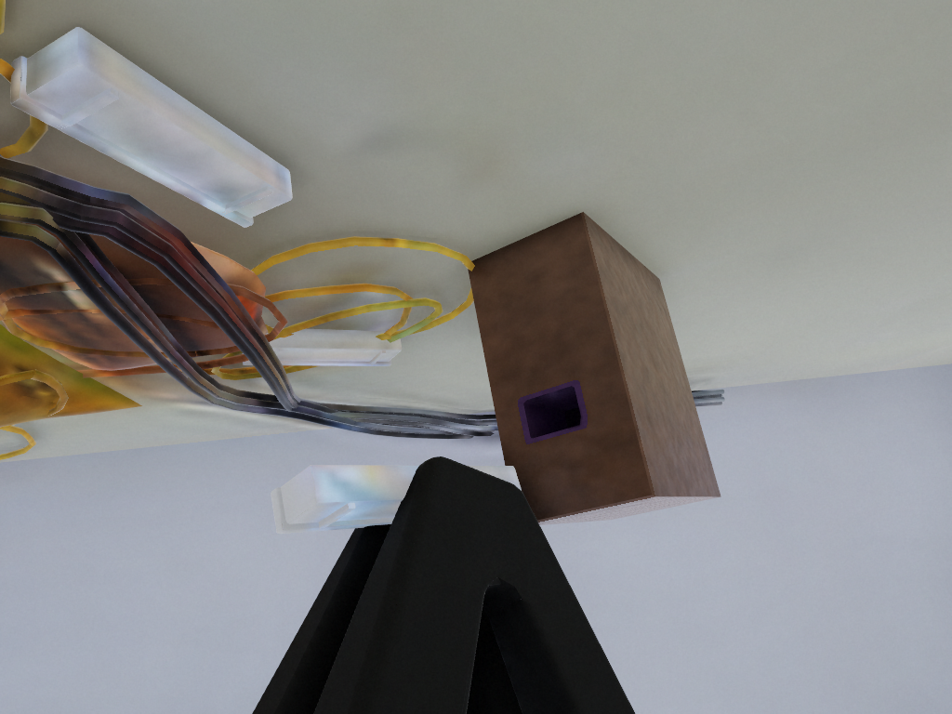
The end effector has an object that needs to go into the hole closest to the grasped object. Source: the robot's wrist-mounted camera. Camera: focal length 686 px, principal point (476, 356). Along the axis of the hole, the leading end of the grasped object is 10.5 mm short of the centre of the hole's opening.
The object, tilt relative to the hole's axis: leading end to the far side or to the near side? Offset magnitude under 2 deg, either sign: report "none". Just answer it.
Near side
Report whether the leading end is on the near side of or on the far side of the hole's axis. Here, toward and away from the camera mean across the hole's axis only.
Far side
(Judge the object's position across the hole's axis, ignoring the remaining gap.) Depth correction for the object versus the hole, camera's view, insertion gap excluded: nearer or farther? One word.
nearer
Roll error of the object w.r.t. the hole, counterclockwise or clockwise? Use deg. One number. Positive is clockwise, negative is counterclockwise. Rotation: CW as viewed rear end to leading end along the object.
-9
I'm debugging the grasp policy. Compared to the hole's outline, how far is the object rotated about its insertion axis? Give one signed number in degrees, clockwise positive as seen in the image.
-9°
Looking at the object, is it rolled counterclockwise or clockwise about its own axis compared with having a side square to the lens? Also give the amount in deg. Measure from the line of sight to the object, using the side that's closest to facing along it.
19 deg counterclockwise
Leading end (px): (503, 492)
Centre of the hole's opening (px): (552, 412)
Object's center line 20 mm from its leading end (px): (383, 496)
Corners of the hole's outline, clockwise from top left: (523, 401), (573, 385), (582, 424), (530, 438)
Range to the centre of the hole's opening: 10.3 cm
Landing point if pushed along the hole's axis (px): (538, 492)
